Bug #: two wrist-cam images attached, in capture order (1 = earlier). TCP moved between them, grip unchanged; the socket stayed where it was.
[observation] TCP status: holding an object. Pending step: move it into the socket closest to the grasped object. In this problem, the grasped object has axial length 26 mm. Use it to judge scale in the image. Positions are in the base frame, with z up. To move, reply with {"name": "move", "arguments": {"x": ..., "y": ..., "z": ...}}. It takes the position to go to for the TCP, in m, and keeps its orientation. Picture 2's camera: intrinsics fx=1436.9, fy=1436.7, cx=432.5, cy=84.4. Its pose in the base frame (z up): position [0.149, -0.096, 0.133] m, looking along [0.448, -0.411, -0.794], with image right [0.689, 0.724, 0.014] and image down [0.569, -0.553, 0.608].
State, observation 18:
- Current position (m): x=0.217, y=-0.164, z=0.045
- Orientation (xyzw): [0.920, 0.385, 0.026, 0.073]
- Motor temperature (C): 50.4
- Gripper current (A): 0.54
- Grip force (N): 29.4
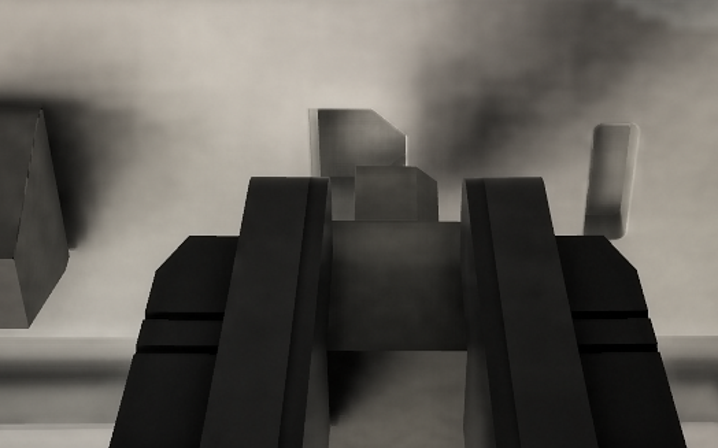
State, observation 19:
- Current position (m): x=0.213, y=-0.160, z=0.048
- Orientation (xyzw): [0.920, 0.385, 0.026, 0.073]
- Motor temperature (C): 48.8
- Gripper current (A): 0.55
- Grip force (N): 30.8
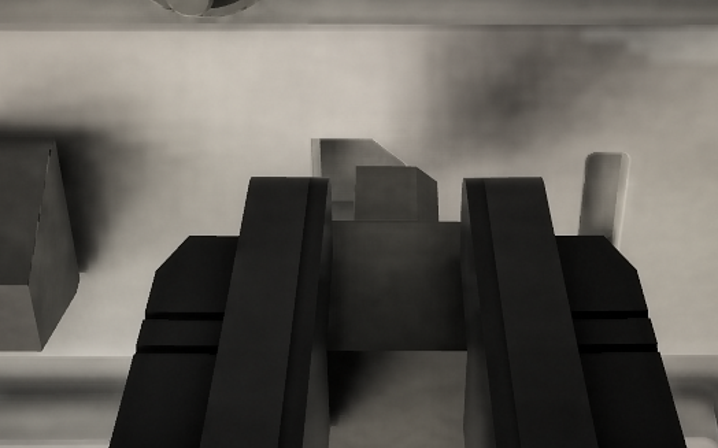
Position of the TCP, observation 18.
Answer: x=0.217, y=-0.164, z=0.045
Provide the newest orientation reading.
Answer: [0.920, 0.385, 0.026, 0.073]
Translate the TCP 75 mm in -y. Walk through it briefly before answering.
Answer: Now at x=0.213, y=-0.160, z=0.048
Move by x=0.000, y=-0.075, z=0.000
x: 0.213 + 0.000 = 0.213
y: -0.160 - 0.075 = -0.235
z: 0.048 + 0.000 = 0.048
=> {"name": "move", "arguments": {"x": 0.213, "y": -0.235, "z": 0.048}}
